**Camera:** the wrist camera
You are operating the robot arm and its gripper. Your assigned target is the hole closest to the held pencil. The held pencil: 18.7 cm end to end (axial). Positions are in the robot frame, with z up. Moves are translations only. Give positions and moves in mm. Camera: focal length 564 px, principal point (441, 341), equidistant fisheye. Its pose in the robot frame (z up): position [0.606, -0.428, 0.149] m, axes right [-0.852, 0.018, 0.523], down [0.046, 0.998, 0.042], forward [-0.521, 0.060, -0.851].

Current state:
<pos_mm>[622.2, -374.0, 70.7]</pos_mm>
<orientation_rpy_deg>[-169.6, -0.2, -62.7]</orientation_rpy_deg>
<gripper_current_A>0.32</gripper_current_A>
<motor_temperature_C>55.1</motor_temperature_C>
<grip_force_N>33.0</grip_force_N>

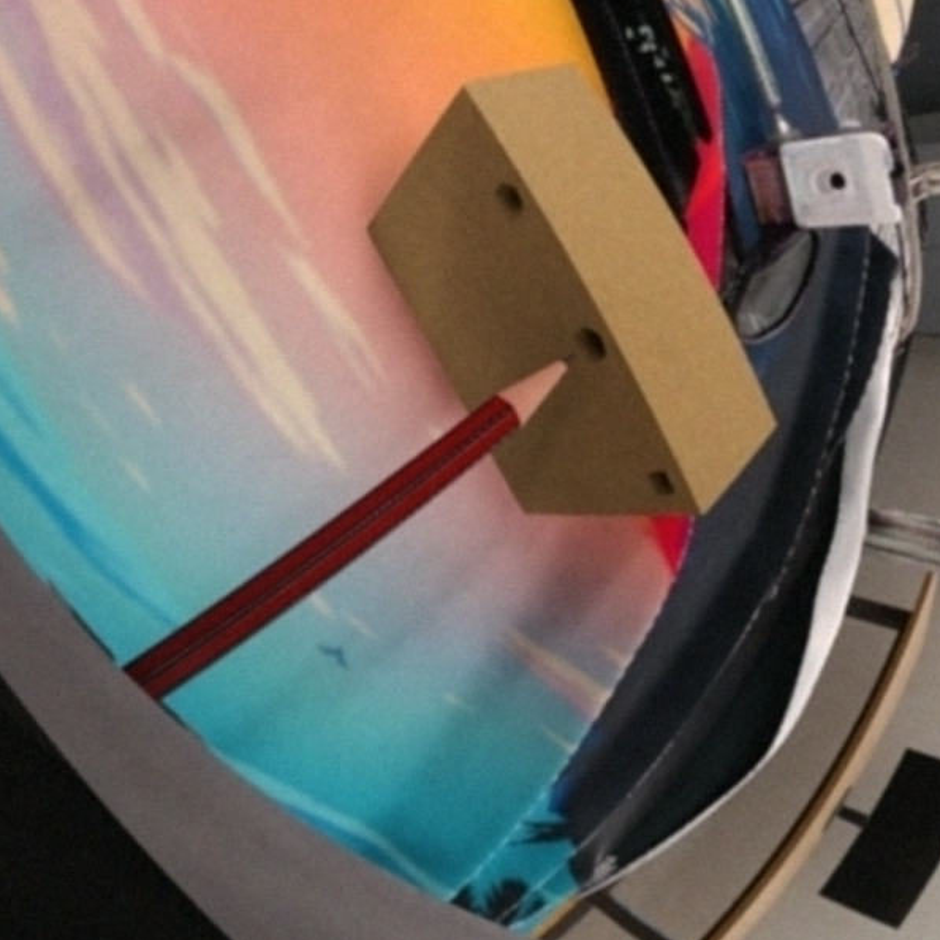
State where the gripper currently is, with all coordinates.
[622.2, -374.0, 70.7]
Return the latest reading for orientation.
[-169.6, -0.2, -62.7]
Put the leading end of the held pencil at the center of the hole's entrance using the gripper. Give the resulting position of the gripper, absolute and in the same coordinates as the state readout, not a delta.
[616.5, -375.2, 68.7]
